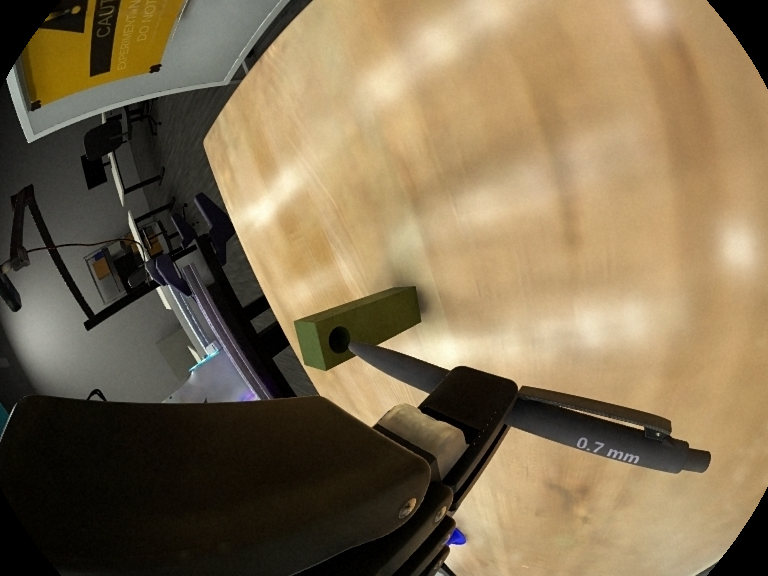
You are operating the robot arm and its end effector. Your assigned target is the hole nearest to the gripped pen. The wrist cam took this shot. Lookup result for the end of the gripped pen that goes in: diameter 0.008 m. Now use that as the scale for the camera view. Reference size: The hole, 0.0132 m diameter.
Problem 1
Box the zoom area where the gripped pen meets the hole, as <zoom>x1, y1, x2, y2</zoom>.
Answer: <zoom>300, 300, 410, 410</zoom>
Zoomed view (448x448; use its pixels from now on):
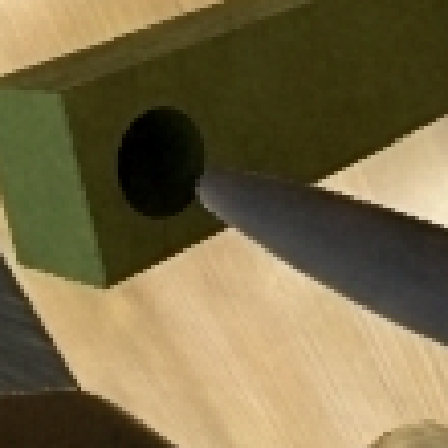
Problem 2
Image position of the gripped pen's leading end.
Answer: (209, 184)
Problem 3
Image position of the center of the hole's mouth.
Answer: (162, 162)
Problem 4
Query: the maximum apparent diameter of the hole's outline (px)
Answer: 113 px
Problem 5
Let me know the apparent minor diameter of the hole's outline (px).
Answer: 87 px
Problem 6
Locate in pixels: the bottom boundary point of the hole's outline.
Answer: (155, 218)
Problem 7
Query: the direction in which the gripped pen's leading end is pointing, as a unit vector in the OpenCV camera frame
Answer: [-0.72, -0.14, 0.68]
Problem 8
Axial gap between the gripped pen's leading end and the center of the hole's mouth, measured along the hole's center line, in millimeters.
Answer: 12.5 mm
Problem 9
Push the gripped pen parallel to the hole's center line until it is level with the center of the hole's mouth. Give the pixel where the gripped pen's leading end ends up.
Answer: (137, 174)
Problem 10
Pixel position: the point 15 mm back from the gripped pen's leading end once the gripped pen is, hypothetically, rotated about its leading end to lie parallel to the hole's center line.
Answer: (310, 199)
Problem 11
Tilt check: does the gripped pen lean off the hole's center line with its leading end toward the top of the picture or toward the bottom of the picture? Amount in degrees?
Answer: up, 11°
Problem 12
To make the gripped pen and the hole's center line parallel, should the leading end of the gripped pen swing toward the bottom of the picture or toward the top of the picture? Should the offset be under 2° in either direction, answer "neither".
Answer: down
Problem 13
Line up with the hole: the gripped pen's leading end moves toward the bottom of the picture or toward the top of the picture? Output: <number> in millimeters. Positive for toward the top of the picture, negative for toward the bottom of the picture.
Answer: 1.7
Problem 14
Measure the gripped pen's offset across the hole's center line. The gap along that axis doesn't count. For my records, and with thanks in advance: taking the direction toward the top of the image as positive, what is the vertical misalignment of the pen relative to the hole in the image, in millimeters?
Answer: -1.7 mm
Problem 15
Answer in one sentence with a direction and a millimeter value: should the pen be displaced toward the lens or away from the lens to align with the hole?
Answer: It should be displaced 3.4 mm away from the lens.
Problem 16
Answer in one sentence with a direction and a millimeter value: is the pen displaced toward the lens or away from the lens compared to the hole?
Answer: It is displaced 3.4 mm toward the lens.
